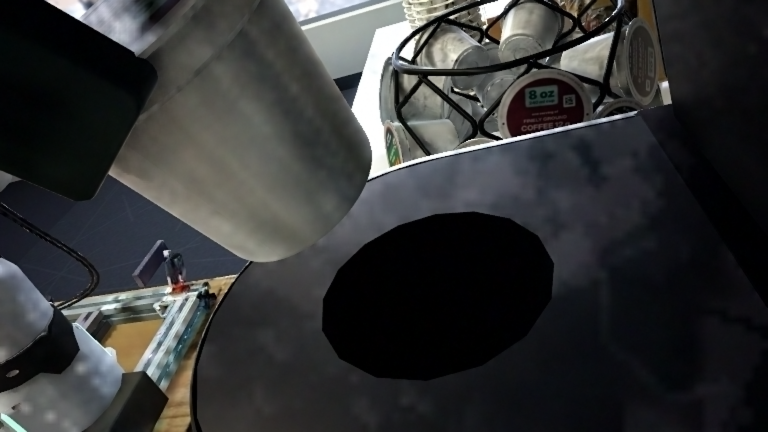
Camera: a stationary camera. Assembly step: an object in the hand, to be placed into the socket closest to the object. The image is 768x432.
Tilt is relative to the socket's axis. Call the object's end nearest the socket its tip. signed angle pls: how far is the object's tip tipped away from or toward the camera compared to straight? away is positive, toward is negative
+9.4°
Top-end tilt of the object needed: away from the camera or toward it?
The top end needs tilting 9.4° away from the camera.
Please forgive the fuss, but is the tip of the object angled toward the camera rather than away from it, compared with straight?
No
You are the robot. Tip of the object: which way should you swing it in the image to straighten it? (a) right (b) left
b
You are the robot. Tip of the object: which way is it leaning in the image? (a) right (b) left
a
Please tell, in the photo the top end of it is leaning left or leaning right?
left
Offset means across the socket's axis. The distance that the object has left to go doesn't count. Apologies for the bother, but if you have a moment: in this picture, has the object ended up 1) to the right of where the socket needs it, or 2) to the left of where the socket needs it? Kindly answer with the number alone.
2
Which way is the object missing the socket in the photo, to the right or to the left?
It's missing it to the left.
